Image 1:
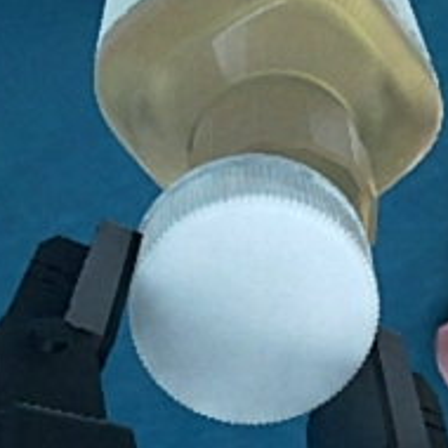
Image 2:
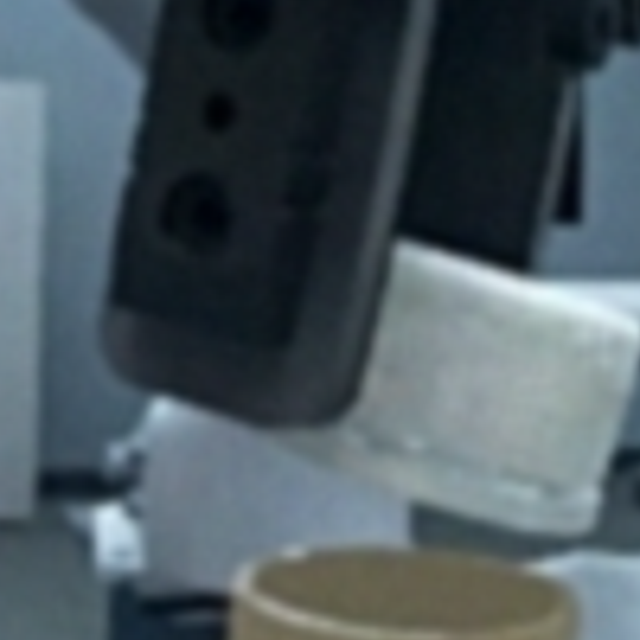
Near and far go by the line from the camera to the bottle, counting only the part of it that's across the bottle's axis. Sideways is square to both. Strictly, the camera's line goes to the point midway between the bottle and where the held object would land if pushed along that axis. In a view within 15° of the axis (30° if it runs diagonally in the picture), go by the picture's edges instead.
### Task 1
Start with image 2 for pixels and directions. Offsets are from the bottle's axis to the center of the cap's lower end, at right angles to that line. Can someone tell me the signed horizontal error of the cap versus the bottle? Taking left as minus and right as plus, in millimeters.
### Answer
-1.6 mm
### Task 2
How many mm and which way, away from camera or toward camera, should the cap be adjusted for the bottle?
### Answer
5.3 mm toward the camera.
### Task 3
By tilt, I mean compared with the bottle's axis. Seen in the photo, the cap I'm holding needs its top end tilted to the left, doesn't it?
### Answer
Yes
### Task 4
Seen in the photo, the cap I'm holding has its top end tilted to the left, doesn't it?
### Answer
No
